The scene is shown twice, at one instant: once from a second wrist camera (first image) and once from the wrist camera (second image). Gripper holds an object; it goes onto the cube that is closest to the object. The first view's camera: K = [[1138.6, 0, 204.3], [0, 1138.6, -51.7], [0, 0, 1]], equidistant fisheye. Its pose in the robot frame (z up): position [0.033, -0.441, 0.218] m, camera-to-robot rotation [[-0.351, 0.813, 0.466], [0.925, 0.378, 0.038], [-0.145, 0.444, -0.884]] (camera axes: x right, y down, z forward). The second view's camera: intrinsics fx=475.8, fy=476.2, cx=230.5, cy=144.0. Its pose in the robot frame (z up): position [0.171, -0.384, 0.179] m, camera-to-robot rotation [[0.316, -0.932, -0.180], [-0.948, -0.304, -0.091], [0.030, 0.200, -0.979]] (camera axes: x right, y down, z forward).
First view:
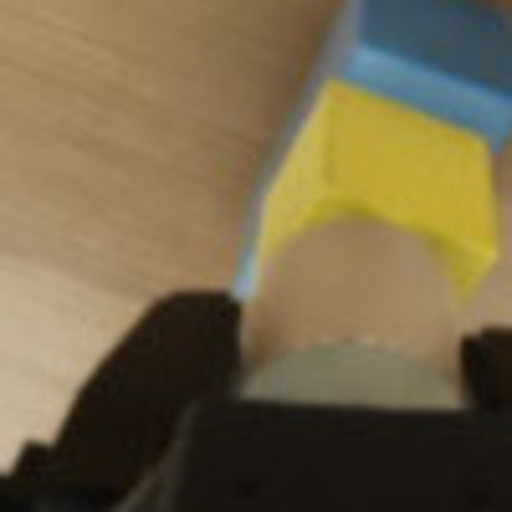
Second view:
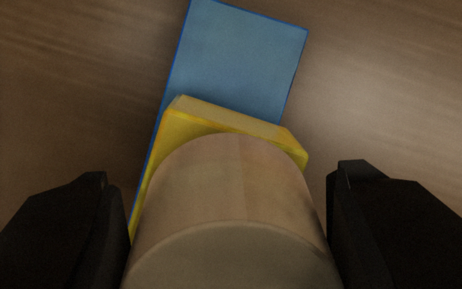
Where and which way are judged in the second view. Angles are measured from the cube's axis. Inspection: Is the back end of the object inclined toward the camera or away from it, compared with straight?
The back end is inclined 10.4° away from the camera.
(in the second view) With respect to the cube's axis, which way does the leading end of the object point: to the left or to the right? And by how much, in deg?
Right, 0.4°
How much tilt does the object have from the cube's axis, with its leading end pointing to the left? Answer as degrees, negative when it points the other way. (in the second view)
-0.4
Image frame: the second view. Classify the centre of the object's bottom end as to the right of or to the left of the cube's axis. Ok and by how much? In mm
Right, 2 mm
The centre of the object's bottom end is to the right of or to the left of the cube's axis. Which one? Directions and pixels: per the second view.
Right
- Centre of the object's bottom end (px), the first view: (352, 303)
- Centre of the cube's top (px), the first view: (369, 287)
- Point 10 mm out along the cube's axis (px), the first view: (366, 333)
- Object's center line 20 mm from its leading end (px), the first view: (349, 385)
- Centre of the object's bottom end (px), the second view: (227, 206)
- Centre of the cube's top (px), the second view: (215, 201)
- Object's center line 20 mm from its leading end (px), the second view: (230, 274)
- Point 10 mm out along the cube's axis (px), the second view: (215, 220)
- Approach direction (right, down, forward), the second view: [-0.03, -0.20, 0.98]
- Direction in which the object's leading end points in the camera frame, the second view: [-0.03, -0.37, 0.93]
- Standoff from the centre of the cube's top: 4 mm
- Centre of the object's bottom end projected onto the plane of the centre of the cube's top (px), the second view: (227, 200)
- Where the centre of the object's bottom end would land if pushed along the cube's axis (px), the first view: (353, 286)
